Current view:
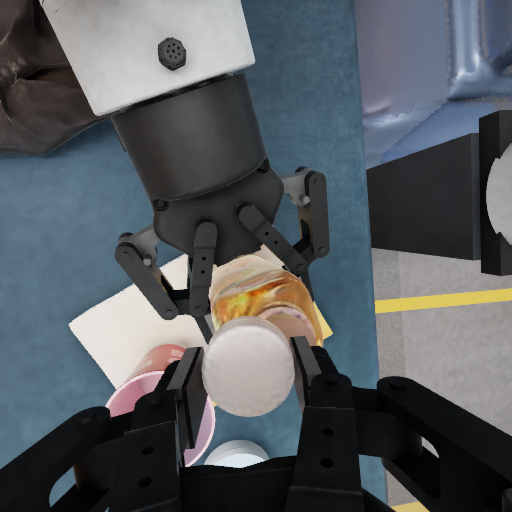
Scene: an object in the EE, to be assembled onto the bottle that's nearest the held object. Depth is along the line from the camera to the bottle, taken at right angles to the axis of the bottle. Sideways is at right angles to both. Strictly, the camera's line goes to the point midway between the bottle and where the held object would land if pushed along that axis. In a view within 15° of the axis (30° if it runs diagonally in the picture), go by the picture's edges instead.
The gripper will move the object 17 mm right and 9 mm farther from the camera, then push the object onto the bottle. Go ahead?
No. Swing the object's rear end 7° right and 5° farther from the camera, pivoting on its leading end. Then make that move, and push it straight on.
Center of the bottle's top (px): (285, 351)
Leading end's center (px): (248, 357)
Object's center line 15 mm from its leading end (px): (248, 370)
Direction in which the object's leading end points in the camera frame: [-0.01, -0.06, 1.00]
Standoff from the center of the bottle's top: 5 mm
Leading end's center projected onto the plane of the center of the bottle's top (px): (247, 353)
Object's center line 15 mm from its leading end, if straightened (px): (253, 371)
